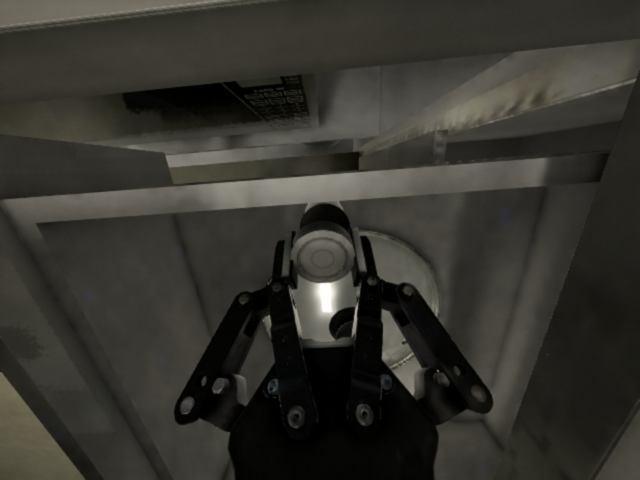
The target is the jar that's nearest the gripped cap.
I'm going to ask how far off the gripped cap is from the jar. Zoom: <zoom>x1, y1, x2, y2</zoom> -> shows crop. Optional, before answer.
<zoom>260, 140, 390, 270</zoom>
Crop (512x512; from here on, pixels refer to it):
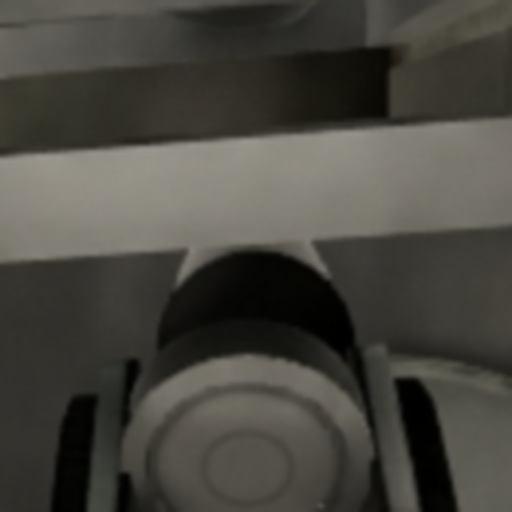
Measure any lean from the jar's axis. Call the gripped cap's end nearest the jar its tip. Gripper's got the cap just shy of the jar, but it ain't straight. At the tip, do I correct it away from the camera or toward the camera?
Away
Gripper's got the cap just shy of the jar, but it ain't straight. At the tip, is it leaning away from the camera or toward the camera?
Toward
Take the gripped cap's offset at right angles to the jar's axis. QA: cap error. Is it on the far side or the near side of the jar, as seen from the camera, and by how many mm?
Far side, 5.6 mm
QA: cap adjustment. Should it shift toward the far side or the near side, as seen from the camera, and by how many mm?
Near side, 5.6 mm
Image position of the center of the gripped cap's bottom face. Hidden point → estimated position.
[246, 425]
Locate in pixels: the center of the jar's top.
[256, 350]
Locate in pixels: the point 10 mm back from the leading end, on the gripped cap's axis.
[247, 459]
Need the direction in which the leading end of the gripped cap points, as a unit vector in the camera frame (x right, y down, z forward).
[0.00, -0.51, 0.86]
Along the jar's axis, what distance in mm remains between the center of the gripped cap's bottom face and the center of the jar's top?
Can't tell exactly from this far: roughly 19 to 36 mm. A closer look would settle it.
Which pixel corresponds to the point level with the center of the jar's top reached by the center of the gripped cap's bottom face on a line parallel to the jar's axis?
[246, 377]
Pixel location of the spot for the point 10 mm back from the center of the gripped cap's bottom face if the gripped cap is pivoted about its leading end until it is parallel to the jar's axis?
[246, 448]
